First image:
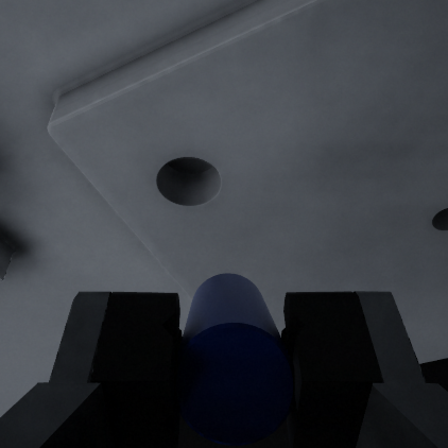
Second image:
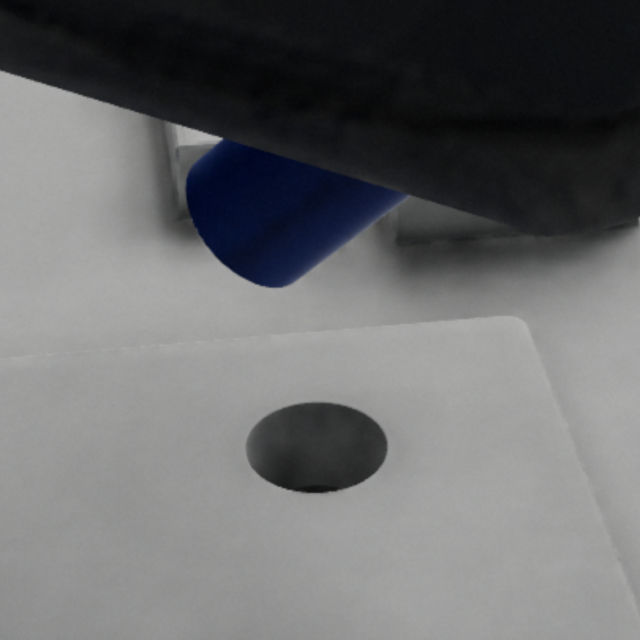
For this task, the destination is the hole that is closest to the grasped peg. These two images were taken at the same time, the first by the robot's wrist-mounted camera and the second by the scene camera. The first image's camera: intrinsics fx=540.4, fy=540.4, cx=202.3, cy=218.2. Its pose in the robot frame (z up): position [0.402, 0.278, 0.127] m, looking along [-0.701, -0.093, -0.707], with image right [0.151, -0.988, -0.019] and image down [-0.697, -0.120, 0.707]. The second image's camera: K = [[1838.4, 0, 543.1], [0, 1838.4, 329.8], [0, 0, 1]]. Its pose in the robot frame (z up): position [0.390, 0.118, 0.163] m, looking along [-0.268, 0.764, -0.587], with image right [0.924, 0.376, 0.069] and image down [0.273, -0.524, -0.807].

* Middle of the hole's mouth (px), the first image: (188, 182)
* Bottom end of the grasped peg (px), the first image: (227, 309)
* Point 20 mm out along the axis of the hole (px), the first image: (185, 238)
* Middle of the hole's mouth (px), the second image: (316, 445)
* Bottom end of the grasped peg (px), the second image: (245, 222)
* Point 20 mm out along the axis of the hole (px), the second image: (315, 310)
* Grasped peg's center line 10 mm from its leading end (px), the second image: (307, 173)
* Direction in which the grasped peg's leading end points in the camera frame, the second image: [-0.72, 0.47, 0.52]
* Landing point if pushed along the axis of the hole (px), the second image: (253, 489)
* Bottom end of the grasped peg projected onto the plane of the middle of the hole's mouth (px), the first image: (226, 195)
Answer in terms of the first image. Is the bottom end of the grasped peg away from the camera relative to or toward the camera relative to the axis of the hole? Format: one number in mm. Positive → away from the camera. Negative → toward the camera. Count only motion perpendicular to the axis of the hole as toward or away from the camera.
4.2
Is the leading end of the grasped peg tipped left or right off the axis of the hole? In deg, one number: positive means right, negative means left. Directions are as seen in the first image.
1
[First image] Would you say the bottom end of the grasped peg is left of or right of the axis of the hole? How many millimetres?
9.9 mm right
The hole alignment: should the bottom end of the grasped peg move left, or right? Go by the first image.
Left
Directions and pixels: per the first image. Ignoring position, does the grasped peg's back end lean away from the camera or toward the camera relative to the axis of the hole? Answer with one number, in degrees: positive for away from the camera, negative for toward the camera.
-43
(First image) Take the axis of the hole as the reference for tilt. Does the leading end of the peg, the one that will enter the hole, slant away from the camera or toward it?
away
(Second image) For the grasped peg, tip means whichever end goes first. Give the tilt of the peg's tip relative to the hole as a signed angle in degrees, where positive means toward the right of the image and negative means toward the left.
-40°
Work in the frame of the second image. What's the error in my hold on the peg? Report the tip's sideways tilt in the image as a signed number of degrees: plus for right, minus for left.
-40°
